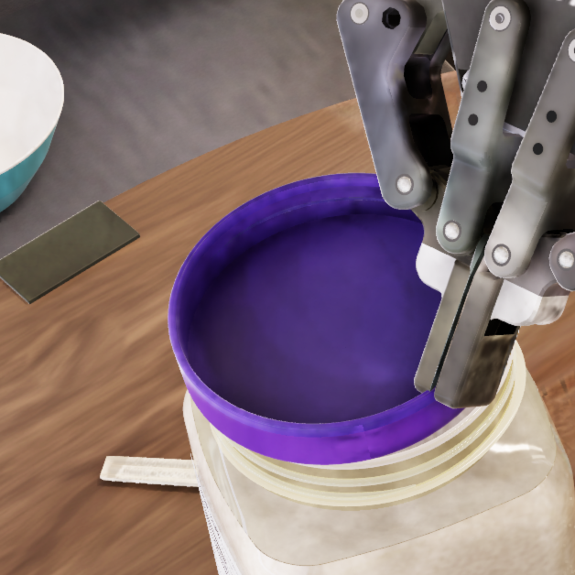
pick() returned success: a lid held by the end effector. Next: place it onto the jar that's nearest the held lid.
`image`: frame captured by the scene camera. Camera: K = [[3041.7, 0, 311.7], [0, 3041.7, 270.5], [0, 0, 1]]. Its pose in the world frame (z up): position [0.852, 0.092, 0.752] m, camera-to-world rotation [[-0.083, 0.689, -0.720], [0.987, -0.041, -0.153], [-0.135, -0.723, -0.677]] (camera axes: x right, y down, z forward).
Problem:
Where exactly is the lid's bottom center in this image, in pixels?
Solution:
[342, 336]
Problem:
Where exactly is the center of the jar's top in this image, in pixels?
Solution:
[358, 349]
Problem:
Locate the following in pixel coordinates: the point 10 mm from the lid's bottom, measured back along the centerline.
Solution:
[337, 312]
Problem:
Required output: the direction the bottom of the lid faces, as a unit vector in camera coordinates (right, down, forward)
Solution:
[0.16, 0.67, 0.72]
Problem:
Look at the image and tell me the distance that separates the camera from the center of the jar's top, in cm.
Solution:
86.0 cm
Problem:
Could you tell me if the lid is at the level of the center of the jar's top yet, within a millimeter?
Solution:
no
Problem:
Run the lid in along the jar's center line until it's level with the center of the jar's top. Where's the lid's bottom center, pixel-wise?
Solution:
[348, 371]
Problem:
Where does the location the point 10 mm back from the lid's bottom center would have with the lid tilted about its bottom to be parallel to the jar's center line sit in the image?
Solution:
[338, 310]
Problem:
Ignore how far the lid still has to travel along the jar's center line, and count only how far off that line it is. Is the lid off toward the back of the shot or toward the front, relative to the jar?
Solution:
Toward the front
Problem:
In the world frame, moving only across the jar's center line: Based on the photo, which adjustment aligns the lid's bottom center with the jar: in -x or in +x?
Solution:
-x
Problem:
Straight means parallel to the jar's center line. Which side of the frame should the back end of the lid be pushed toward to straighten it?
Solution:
Right
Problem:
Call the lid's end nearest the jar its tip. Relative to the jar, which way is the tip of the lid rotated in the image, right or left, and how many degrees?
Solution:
Right, 2 degrees
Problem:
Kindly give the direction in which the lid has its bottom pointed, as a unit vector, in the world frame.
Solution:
[-0.07, 0.02, -1.00]
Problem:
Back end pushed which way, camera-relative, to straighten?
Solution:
Away from the camera.
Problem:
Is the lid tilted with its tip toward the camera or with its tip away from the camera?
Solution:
It's tilted 4° with its tip away from the camera.
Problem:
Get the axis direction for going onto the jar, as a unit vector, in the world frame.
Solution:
[0.00, 0.00, -1.00]
